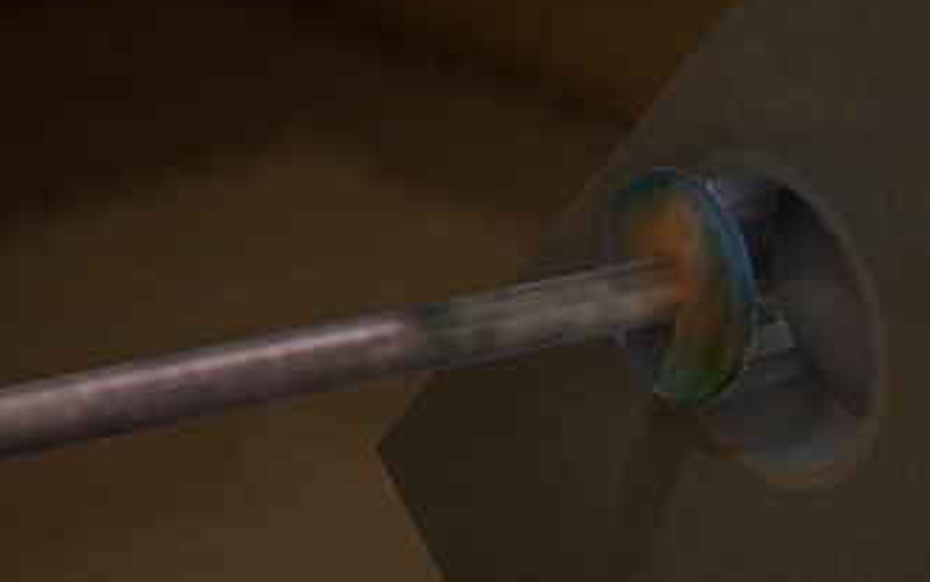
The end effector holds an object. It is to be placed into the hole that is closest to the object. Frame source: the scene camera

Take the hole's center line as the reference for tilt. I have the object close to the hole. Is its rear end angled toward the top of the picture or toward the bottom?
Top
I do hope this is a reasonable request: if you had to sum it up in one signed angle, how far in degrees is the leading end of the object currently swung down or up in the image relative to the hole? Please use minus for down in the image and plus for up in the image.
-5°
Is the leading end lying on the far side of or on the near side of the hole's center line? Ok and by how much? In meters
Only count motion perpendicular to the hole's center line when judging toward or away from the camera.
0.0039 m to the far side
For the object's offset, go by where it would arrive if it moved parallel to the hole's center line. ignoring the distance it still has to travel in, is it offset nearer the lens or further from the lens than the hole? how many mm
further from the lens, 3.9 mm
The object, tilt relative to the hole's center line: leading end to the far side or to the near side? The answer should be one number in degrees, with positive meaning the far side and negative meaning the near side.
-2
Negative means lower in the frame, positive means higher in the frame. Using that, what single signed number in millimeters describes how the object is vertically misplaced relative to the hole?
+4.6 mm
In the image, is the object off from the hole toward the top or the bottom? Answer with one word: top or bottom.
top
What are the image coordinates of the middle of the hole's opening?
(766, 321)
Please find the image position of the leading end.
(685, 285)
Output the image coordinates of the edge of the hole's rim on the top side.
(718, 173)
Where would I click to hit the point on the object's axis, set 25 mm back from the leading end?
(417, 340)
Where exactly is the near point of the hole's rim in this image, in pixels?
(861, 292)
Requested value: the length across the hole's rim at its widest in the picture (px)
308
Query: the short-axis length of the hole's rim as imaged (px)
190
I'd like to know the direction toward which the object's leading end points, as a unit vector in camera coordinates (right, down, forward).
[0.84, -0.16, 0.53]
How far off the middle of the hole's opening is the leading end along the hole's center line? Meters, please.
0.0035 m
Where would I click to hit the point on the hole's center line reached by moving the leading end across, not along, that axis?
(732, 332)
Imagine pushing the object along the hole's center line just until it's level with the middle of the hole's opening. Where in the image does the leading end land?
(719, 274)
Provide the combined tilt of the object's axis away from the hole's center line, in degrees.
5
